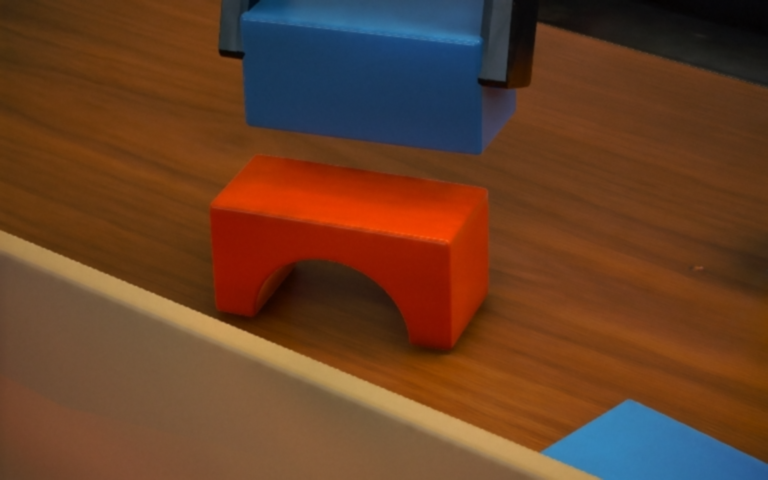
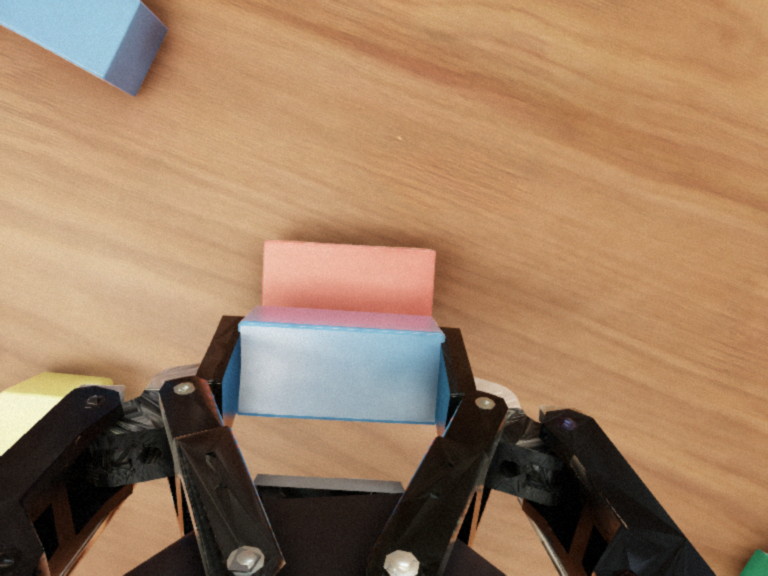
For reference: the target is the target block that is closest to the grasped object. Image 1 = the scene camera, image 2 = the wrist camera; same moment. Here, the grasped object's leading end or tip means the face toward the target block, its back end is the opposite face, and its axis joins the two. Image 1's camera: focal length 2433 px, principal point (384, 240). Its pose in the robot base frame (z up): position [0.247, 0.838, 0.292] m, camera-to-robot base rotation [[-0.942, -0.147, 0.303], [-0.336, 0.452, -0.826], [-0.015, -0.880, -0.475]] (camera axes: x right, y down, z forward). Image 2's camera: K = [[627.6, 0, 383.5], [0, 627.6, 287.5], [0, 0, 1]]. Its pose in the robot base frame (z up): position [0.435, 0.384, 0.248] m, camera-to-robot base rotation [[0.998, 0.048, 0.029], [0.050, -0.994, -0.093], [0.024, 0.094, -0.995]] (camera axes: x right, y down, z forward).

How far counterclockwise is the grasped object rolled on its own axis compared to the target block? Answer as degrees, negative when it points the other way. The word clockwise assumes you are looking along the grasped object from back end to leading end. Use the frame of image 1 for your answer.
-0.9

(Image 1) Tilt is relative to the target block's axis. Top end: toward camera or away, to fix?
toward

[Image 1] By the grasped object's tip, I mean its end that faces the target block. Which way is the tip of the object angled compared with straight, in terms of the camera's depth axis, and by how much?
Toward the camera, 2.0°

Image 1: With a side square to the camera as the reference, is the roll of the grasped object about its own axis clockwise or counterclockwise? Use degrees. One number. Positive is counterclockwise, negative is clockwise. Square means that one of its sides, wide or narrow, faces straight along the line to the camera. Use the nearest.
-21.4

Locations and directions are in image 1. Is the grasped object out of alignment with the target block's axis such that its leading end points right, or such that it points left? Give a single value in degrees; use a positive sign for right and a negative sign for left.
0.8

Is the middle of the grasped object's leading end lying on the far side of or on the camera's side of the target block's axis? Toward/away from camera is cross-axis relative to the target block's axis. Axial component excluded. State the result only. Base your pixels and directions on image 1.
Far side

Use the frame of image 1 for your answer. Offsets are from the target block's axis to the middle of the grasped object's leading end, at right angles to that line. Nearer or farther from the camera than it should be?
farther
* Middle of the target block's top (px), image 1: (349, 195)
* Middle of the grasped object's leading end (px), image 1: (381, 119)
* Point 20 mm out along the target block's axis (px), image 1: (347, 118)
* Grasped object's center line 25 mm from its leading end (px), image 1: (378, 22)
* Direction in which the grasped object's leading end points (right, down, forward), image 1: [0.03, 0.90, 0.44]
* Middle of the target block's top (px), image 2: (347, 286)
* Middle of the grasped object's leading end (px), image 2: (342, 351)
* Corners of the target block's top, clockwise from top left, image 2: (262, 240), (435, 249), (430, 332), (259, 324)
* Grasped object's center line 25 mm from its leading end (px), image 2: (340, 370)
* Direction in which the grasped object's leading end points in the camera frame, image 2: [-0.05, -0.12, 0.99]
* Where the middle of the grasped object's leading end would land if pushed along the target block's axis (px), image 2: (343, 345)
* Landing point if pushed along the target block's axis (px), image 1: (381, 158)
